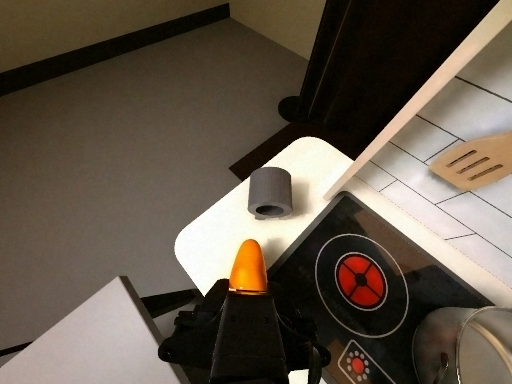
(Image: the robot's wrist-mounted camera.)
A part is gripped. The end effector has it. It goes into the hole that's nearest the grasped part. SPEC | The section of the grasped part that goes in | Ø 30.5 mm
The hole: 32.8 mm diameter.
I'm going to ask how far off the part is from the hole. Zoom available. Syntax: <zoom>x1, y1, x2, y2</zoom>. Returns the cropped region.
<zoom>150, 150, 300, 300</zoom>
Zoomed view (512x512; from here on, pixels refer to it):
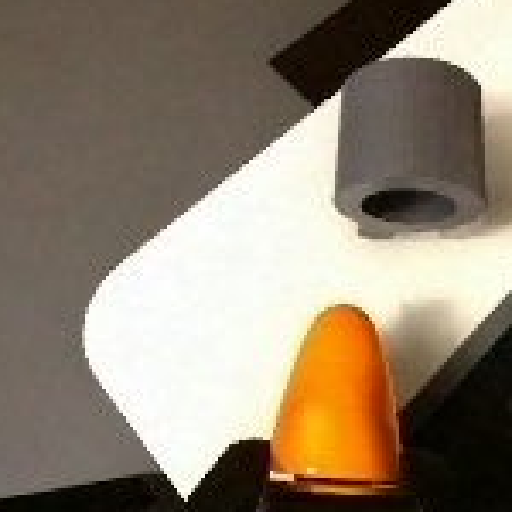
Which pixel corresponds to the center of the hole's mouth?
[408, 207]
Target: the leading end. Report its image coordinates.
[345, 304]
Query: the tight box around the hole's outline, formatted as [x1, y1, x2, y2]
[360, 189, 457, 224]
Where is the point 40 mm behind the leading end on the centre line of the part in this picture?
[335, 450]
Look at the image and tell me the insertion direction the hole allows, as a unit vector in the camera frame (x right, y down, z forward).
[0.05, -0.89, 0.45]
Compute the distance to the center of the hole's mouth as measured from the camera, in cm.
20.1 cm
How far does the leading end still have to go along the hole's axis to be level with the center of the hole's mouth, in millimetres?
34 mm
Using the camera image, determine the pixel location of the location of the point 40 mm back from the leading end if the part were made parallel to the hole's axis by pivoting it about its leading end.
[335, 450]
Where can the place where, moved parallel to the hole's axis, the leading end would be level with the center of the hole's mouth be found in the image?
[351, 202]
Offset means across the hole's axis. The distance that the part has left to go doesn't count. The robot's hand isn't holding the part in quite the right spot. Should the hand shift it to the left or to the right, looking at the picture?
It should shift it to the right.
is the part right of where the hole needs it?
no
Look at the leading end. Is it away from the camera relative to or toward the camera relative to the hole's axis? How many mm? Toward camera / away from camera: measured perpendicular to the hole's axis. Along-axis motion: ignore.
Can't tell exactly from this view: somewhere between 6 mm toward and 7 mm away. A closer look or another angle would help.
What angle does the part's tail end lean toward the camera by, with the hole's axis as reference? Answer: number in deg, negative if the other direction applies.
0
